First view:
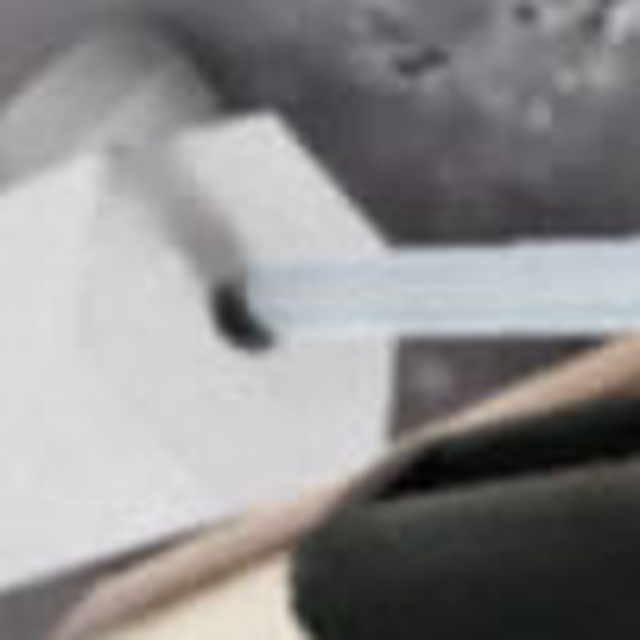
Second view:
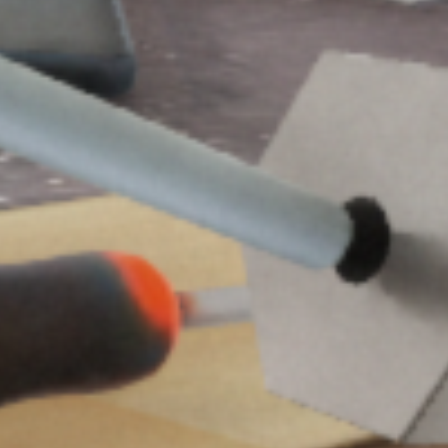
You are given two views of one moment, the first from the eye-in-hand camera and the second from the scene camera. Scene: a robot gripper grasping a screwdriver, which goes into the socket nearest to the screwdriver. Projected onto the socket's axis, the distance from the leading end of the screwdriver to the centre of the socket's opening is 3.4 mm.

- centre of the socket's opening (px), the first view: [248, 308]
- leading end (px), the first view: [271, 296]
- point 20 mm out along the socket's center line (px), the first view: [387, 257]
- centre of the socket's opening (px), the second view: [358, 239]
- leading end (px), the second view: [333, 240]
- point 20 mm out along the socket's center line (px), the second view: [193, 224]
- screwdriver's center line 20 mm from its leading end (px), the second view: [169, 171]
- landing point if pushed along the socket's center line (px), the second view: [359, 242]
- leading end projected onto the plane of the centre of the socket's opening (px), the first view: [249, 305]
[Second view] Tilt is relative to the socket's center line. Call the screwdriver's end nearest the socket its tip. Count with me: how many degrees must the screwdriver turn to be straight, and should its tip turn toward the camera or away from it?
2 degrees, away from the camera.
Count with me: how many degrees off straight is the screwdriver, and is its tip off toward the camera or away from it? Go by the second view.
2 degrees, toward the camera.
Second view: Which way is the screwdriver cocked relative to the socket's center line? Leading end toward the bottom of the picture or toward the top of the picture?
down
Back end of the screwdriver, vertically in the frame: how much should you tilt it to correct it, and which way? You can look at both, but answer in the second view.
14°, down
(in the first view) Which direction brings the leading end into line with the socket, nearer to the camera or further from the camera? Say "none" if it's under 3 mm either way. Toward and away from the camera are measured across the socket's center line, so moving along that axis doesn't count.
none
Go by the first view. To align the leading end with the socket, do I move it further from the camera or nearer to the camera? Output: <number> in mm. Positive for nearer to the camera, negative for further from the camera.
0
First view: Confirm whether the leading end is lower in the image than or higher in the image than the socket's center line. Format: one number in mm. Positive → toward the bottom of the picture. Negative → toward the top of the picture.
0
